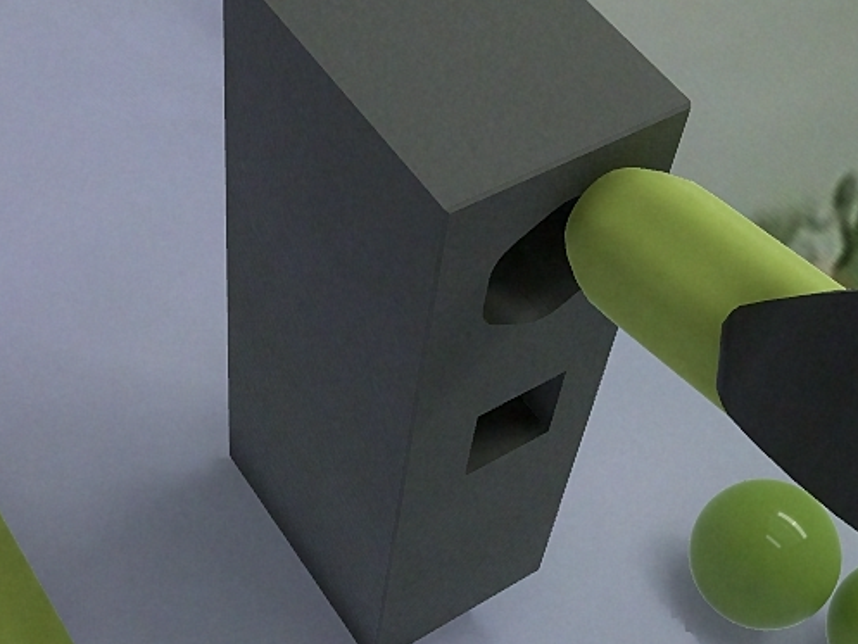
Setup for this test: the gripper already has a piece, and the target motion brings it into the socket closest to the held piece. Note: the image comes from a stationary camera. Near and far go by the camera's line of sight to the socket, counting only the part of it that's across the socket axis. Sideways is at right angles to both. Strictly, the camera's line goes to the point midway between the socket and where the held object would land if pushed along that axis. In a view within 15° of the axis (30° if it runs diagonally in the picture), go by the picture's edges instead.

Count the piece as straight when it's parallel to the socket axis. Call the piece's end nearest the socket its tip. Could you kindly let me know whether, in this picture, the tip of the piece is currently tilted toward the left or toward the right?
The tip is tilted toward the left.
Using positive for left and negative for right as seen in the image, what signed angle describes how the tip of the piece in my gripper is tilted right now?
8°
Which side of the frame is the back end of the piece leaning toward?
Right
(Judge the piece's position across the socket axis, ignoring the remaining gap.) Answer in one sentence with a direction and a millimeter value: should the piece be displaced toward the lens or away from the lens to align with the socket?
It should be displaced 5 mm away from the lens.
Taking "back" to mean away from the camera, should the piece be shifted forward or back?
back
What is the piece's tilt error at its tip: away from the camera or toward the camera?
The tip is off by 4° away from the camera.
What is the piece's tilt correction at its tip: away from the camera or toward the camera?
The tip needs 4° toward the camera.
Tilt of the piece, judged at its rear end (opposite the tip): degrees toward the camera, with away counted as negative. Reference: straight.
4°
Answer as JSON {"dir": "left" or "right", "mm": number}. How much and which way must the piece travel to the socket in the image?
{"dir": "left", "mm": 9}
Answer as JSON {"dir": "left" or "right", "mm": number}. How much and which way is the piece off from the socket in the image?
{"dir": "right", "mm": 9}
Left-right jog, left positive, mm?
9 mm
